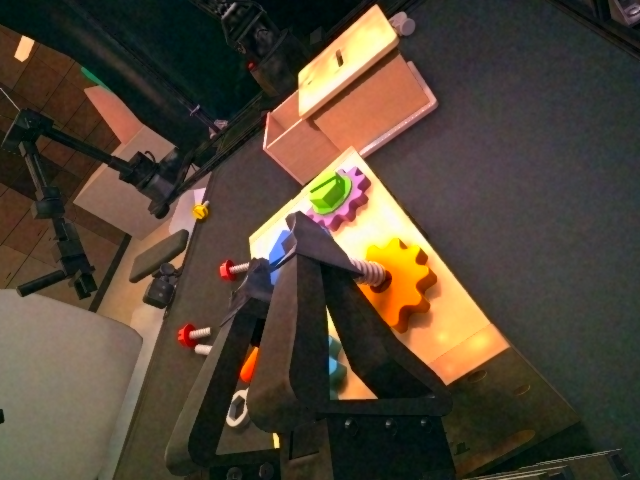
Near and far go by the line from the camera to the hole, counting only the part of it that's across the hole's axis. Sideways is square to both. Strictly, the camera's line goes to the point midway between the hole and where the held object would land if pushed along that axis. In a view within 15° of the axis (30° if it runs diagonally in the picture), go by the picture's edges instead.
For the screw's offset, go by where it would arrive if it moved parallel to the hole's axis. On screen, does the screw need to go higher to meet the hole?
No

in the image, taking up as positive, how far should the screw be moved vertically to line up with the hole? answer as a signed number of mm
-2 mm

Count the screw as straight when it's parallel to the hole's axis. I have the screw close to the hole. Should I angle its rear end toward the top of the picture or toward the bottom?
Top

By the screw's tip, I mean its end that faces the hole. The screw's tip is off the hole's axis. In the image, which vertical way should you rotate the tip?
Down

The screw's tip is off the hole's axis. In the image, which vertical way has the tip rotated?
Up
